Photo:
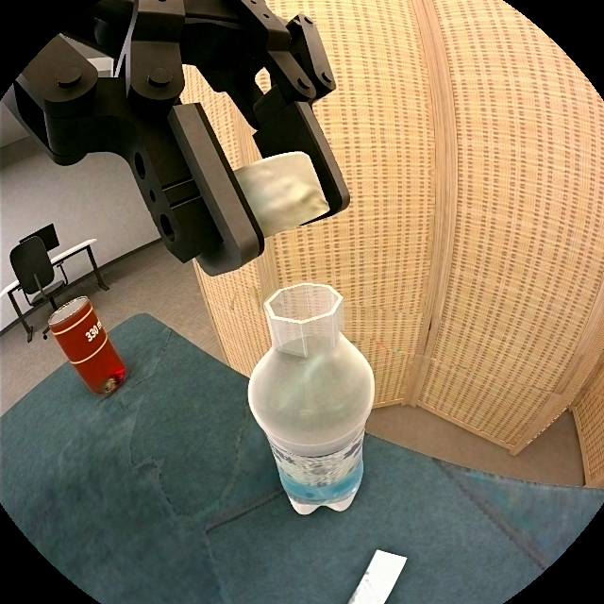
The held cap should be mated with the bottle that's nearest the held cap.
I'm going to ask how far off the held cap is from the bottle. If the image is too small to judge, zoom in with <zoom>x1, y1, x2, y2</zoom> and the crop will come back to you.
<zoom>140, 100, 390, 350</zoom>
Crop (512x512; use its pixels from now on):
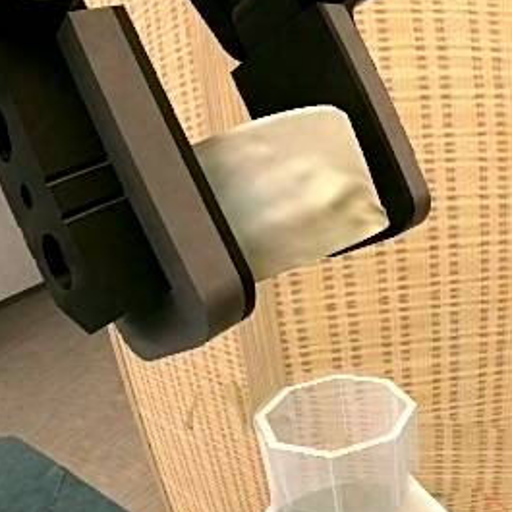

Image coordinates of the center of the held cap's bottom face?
[279, 260]

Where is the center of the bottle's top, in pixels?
[334, 410]

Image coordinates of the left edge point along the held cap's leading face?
[175, 302]

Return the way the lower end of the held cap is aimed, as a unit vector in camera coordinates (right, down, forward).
[0.33, 0.86, 0.40]

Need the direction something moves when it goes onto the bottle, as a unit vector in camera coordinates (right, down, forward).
[0.11, 0.86, 0.50]

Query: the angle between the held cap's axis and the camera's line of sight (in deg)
85

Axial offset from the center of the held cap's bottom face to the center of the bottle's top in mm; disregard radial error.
25.7 mm

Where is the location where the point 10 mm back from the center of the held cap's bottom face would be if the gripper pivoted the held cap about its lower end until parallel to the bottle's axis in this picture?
[268, 189]

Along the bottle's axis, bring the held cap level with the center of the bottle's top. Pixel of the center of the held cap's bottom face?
[304, 420]

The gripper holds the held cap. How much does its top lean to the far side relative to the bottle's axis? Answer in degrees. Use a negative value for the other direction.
6

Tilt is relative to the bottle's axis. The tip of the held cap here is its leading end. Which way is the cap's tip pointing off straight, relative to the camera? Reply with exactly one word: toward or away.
toward

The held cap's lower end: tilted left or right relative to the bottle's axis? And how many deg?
12 degrees right

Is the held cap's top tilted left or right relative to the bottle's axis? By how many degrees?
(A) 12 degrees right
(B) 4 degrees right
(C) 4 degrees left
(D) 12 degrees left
D

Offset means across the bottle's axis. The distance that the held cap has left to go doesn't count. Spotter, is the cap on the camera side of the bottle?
Yes

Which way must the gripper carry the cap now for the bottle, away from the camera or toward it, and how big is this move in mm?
Away from the camera, 1.8 mm.
